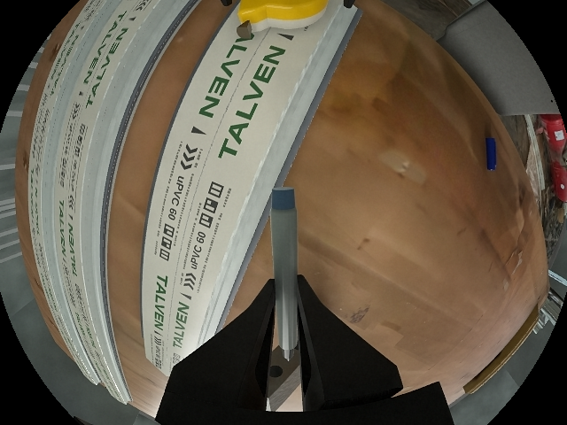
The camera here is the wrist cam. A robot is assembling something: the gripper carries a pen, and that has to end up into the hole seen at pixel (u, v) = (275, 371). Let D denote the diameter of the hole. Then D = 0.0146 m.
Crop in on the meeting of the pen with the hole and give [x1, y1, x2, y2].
[220, 300, 340, 420]
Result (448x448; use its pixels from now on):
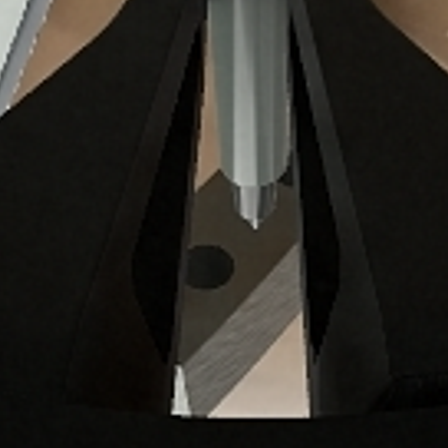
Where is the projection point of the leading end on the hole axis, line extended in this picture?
(199, 189)
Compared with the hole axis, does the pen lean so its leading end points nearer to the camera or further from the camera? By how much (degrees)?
0°
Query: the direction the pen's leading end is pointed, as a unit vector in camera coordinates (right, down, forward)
[0.03, 0.97, 0.26]
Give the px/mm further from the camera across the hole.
3.1
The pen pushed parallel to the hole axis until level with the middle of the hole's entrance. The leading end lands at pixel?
(254, 299)
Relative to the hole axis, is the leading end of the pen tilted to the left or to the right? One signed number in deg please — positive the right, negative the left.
1
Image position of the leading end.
(255, 225)
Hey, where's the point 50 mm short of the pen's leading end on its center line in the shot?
(250, 71)
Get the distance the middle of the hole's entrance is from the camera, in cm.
21.2 cm
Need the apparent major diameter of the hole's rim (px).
59 px
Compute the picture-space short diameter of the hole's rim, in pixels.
45 px
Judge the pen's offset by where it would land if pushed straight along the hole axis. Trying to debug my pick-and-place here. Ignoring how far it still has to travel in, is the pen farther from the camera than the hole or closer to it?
Closer
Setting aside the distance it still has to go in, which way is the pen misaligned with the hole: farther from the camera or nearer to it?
Nearer
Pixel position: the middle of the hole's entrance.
(205, 267)
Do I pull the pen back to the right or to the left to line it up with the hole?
left
